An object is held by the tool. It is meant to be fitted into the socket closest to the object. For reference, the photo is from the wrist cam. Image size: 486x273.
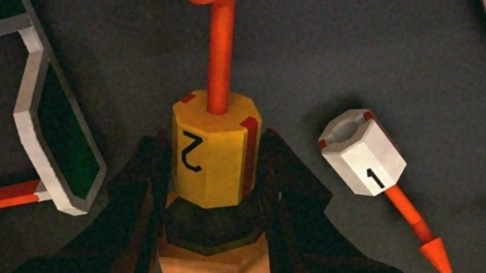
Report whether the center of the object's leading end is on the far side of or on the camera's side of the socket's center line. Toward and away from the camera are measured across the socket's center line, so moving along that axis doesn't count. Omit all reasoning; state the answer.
Camera's side
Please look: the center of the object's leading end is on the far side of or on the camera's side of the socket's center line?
Camera's side
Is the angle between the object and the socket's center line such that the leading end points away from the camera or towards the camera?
Away
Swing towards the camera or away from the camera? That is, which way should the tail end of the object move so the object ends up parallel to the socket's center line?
Away
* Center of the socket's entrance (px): (218, 213)
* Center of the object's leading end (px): (212, 183)
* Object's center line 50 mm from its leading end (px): (221, 35)
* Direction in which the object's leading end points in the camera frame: [-0.06, 0.81, 0.58]
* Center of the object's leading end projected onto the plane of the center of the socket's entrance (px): (220, 216)
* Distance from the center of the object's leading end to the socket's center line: 2.0 mm
